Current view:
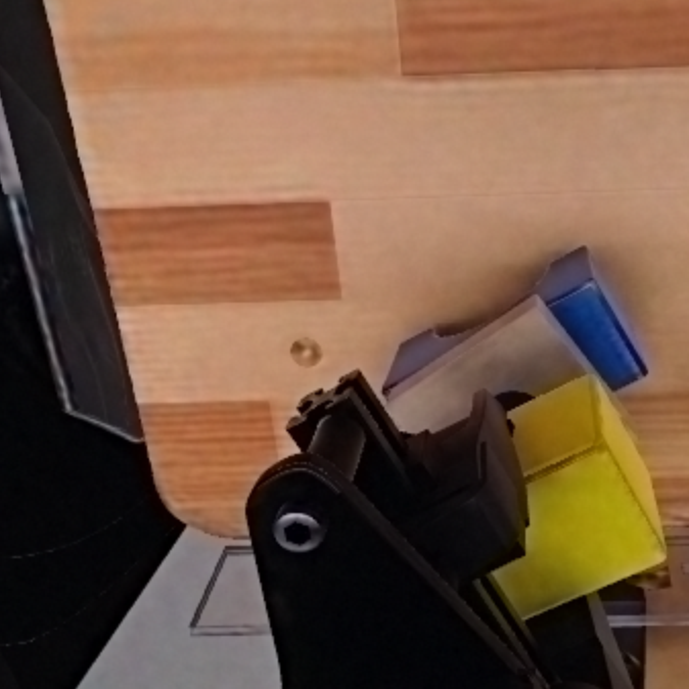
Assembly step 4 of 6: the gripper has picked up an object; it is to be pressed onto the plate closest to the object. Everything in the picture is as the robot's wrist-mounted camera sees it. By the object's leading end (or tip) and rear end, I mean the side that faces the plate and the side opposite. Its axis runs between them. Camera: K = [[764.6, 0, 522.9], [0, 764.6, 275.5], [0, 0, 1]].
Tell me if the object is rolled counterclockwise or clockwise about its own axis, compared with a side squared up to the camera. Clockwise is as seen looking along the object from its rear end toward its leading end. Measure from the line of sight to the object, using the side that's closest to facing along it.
Counterclockwise
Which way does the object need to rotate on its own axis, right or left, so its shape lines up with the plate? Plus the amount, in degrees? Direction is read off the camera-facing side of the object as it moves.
Left, 8°
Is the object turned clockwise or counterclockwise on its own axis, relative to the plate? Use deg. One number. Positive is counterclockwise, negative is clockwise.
-8
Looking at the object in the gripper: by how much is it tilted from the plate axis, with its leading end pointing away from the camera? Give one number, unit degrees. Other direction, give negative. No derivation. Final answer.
1
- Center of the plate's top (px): (512, 424)
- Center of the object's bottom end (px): (497, 479)
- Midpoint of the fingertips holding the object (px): (499, 499)
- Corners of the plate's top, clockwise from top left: (380, 407), (536, 303), (642, 441), (490, 532)
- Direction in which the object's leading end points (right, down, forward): [0.02, -0.30, 0.95]
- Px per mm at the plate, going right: 4.2
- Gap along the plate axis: 18.1 mm
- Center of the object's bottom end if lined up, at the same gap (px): (509, 467)
